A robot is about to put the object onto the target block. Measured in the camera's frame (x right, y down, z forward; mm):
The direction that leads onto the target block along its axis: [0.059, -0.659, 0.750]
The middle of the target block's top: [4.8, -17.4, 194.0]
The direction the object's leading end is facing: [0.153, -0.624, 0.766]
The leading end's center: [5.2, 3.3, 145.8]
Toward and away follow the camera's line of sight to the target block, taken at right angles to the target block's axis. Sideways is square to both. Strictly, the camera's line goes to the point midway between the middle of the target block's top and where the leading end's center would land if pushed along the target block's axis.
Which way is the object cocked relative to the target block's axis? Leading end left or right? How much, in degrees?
Right, 5°
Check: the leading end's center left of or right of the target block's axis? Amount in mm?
Right, 2.9 mm
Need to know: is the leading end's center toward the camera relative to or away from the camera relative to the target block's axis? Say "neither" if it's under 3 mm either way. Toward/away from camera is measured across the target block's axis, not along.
Toward
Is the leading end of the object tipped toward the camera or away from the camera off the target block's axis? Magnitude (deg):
Away, 2°
